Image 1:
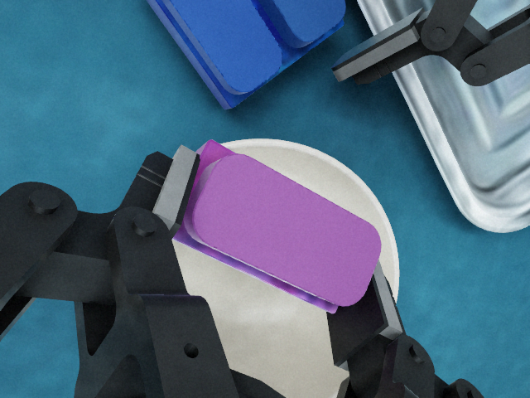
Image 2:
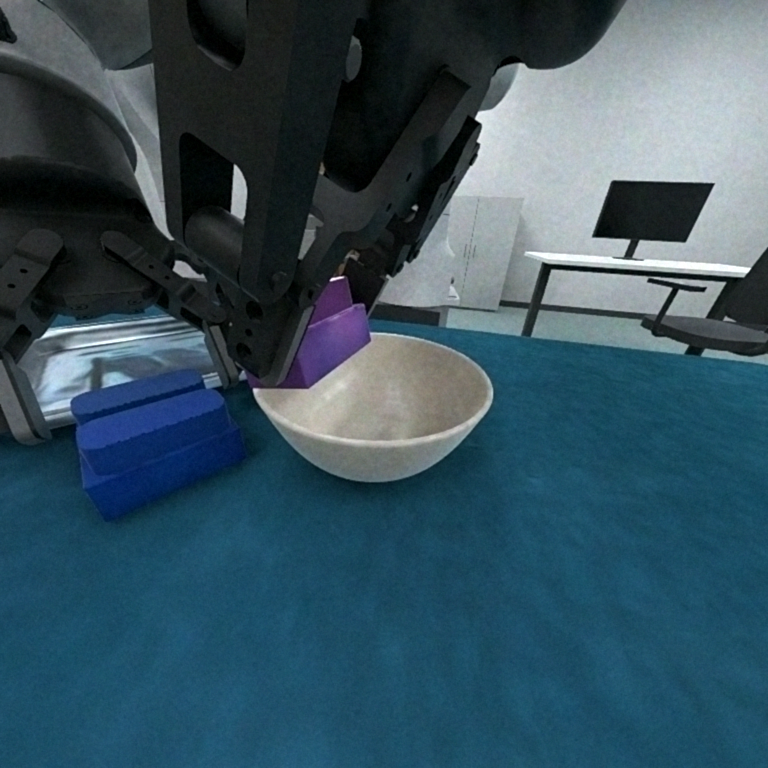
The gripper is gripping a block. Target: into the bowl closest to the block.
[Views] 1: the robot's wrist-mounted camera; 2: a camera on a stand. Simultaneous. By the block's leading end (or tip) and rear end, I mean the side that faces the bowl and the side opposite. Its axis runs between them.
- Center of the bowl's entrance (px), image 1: (260, 297)
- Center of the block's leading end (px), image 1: (253, 229)
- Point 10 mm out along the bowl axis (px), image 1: (266, 308)
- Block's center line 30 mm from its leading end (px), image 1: (288, 232)
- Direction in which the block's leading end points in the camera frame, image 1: [-0.36, 0.04, 0.93]
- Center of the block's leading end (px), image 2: (319, 362)
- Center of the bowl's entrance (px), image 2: (375, 369)
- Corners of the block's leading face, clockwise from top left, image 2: (250, 389), (327, 345), (372, 341), (308, 390)
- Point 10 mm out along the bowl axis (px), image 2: (376, 351)
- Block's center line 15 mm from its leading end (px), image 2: (311, 332)
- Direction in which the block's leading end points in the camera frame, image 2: [0.17, 0.91, 0.39]
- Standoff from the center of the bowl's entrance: 6.0 mm
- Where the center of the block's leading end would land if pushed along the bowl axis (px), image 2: (320, 373)
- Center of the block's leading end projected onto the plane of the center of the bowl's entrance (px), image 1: (250, 225)

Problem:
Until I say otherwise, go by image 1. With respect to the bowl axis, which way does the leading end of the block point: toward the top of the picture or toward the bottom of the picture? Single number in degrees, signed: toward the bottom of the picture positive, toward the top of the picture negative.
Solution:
12

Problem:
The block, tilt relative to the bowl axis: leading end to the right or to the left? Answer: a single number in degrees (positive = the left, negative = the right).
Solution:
7

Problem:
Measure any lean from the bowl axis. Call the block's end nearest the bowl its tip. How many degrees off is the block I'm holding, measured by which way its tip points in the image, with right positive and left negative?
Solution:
-7°

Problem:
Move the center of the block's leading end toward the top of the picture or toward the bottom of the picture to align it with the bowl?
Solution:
Down

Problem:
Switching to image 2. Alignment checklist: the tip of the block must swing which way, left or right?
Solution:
left
